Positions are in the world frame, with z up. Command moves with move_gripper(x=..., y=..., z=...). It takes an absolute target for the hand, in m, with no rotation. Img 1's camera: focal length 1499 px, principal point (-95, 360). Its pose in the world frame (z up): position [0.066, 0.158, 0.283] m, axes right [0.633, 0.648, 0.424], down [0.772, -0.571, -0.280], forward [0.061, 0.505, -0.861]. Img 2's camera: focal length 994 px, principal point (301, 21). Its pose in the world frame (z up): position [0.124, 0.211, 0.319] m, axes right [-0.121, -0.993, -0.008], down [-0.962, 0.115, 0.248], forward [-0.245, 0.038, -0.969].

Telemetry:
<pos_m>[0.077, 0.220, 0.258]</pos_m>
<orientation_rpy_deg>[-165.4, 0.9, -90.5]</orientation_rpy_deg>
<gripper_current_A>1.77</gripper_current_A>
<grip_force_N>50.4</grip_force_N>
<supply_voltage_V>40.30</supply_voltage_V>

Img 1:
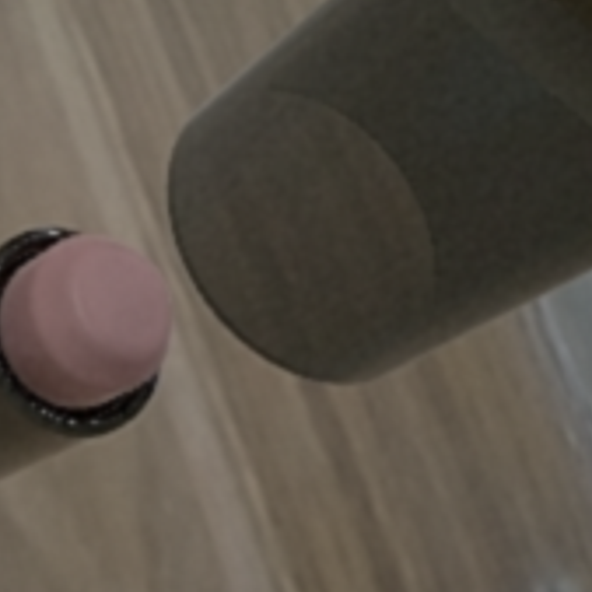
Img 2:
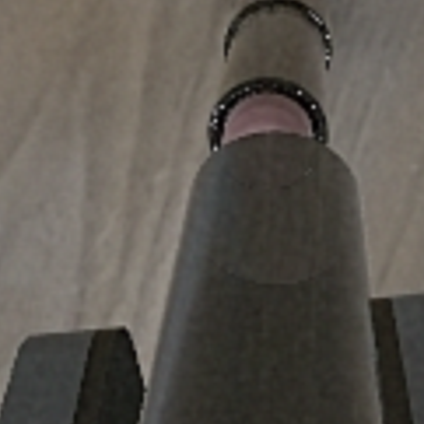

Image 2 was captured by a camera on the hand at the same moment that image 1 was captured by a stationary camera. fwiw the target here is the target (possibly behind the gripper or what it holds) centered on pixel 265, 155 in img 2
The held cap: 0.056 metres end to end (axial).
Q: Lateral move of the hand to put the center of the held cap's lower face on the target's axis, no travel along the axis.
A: move_gripper(x=0.076, y=0.222, z=0.258)
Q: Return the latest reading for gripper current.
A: 1.77 A
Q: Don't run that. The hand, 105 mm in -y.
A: move_gripper(x=0.077, y=0.115, z=0.258)
